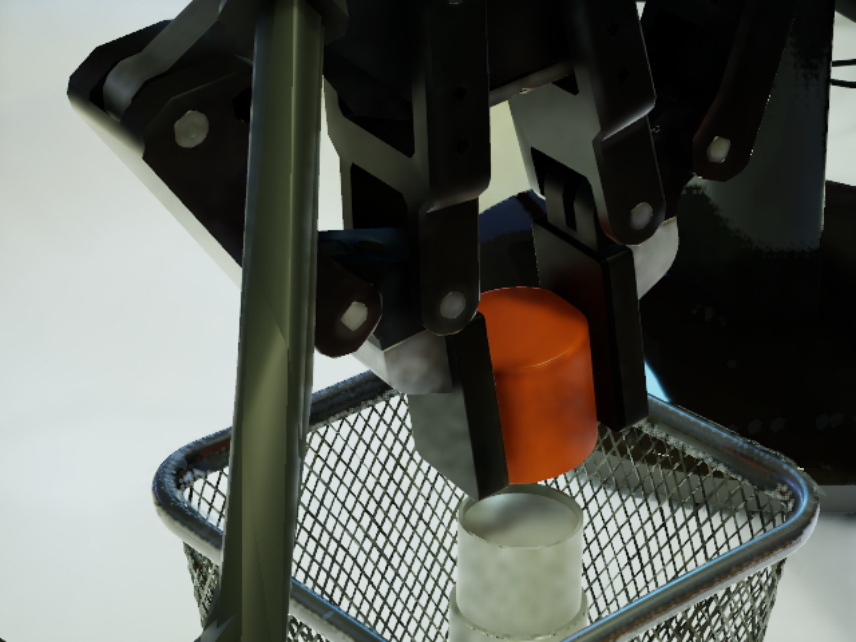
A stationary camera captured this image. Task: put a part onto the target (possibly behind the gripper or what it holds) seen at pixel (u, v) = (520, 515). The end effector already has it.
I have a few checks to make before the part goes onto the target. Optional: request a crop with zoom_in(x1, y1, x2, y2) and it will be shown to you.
zoom_in(290, 192, 740, 642)
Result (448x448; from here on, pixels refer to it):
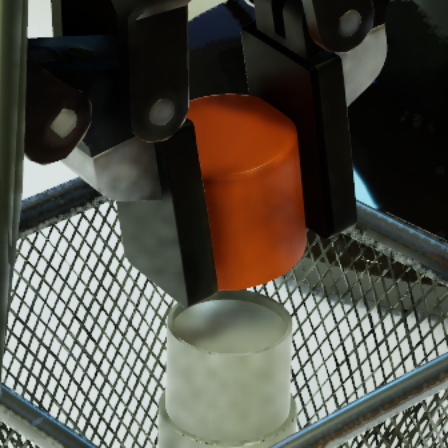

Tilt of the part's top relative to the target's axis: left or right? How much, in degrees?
Left, 6 deg

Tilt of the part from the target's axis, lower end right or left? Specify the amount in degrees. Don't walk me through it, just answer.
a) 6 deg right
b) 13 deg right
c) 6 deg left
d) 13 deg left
a

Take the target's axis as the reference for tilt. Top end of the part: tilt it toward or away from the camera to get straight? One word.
away

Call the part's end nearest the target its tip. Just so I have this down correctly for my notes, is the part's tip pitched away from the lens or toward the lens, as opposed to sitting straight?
Away

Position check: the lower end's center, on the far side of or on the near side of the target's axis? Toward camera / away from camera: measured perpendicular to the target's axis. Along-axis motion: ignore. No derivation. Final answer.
Near side

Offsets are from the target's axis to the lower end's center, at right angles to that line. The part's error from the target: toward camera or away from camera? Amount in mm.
Toward camera, 2.9 mm.
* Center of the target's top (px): (229, 321)
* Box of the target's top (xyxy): [168, 289, 291, 355]
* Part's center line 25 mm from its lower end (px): (221, 134)
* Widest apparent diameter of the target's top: 124 px
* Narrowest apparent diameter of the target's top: 66 px
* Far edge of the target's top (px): (230, 288)
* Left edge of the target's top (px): (166, 319)
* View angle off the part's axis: 53 deg
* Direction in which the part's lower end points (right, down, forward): [0.11, 0.82, 0.56]
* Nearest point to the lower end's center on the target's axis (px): (231, 236)
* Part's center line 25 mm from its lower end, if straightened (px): (236, 125)
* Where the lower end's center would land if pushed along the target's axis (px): (230, 329)
